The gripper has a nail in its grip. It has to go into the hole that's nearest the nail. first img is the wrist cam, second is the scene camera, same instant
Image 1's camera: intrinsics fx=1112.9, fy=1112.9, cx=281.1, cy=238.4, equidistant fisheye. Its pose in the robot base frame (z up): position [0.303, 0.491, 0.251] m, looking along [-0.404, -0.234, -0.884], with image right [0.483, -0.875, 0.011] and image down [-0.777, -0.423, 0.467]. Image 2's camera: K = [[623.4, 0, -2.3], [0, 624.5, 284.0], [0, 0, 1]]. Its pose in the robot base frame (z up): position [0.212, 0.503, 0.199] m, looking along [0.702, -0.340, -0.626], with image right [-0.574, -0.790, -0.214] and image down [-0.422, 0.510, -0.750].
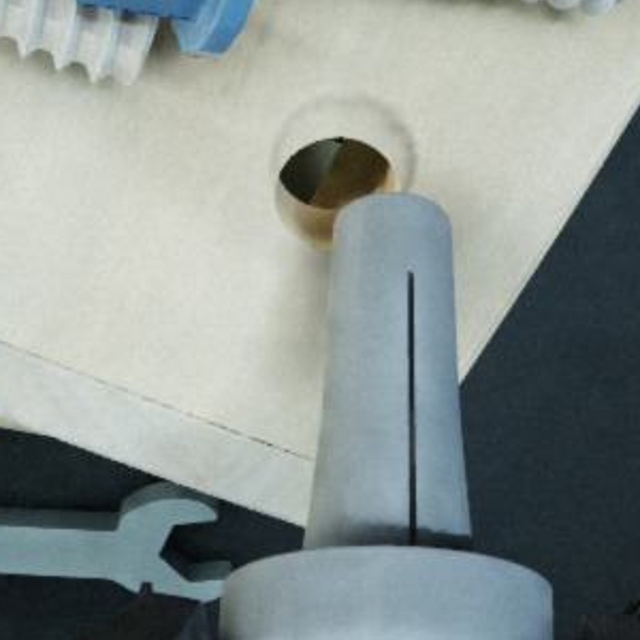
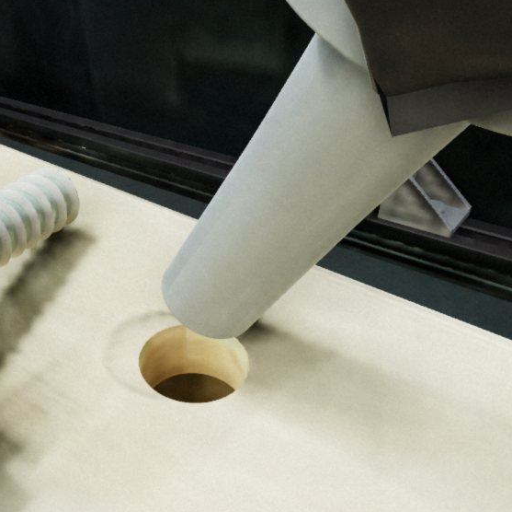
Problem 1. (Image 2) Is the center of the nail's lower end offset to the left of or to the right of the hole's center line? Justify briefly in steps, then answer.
Leading end at (206, 298), hole at (192, 360)
Gap along the axis ≈ 7.0 mm
Pushed straight in, it lands at (206, 331)
Its miss has a component of 14.5 px to the right
Scale that way ≈ 7.04 px/mm
Offset = 14.5 / 7.04 = 2.1 mm
Answer: Right
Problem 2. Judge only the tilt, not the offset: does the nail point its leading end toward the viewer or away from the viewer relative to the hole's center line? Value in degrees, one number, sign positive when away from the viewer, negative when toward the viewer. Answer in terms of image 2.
11
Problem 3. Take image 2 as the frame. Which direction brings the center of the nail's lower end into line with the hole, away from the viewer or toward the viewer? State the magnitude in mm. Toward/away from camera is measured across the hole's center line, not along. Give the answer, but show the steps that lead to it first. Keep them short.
Image 2: leading end at (206, 298), hole at (192, 360)
Image 1: leading end at (392, 226), hole at (337, 195)
Let g be the gap along the axis, d the offset away from image 2's camera, and s the offset to the right in image 2
s ≈ 2.1 mm
In image 2 it looks 9.0 mm out along the axis: 0.67 g + 0.74 d - 0.01 s = 9.0
In image 1 it looks 6.1 mm across the axis (right is positive): 1.0 d + 0.07 s = 6.1
Solving: g = 6.9 mm, d = 6.0 mm
Answer: 6.0 mm toward
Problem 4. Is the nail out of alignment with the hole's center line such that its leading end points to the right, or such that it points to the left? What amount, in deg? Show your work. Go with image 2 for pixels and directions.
Leading end at (206, 298)
30 mm back along its center line: (334, 144)
If it were straight, that would be at (204, 105)
The difference has a component of 127.4 px to the right
At about 9.83 px/mm, that's 127.4 / 9.83 = 13.0 mm
Its tail end leans asin(13.0 / 30) = 26° that way, so its leading end points to the left
Answer: 26° left
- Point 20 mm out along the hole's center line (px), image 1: (347, 275)
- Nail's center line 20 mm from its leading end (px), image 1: (391, 375)
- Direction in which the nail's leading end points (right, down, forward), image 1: [0.06, -0.82, 0.57]
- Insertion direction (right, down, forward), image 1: [-0.01, -0.47, 0.88]
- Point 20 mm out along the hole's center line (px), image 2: (189, 253)
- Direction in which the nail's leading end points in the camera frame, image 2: [-0.19, 0.56, 0.81]
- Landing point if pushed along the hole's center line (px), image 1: (386, 200)
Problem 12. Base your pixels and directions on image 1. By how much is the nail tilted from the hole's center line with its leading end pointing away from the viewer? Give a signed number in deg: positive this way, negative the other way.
-26
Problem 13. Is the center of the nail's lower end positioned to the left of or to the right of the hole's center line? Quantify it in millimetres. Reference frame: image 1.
6.0 mm right
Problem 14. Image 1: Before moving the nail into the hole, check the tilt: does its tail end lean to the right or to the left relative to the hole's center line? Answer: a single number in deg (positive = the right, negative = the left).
-9
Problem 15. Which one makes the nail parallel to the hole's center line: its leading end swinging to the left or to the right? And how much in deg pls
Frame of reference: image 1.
9° left
